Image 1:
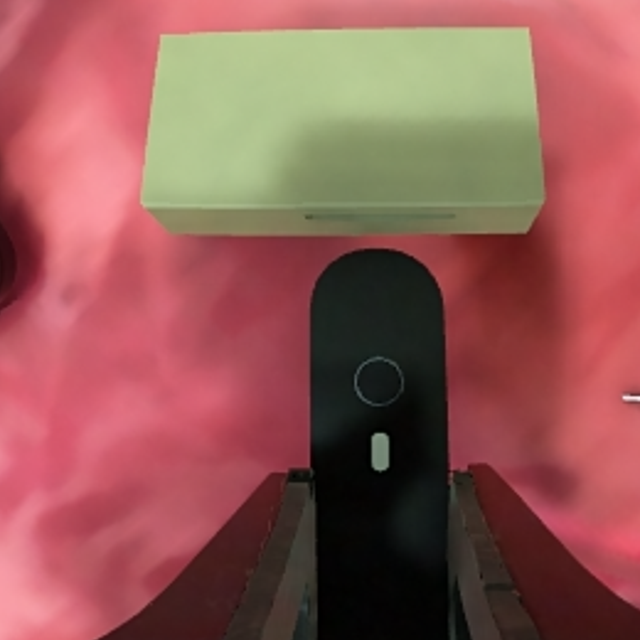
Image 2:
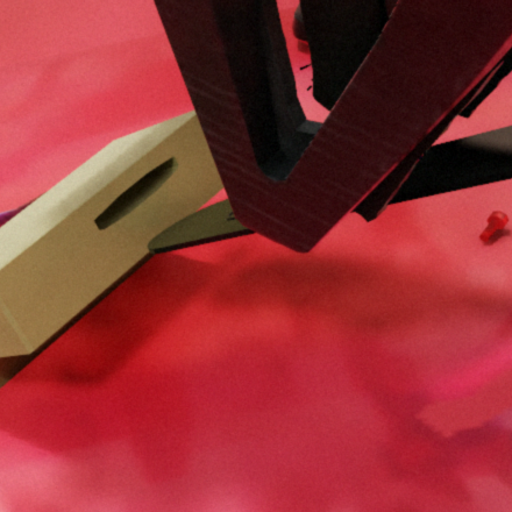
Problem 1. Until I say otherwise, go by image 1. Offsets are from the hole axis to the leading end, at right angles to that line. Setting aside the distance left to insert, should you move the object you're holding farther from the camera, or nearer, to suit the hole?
Nearer
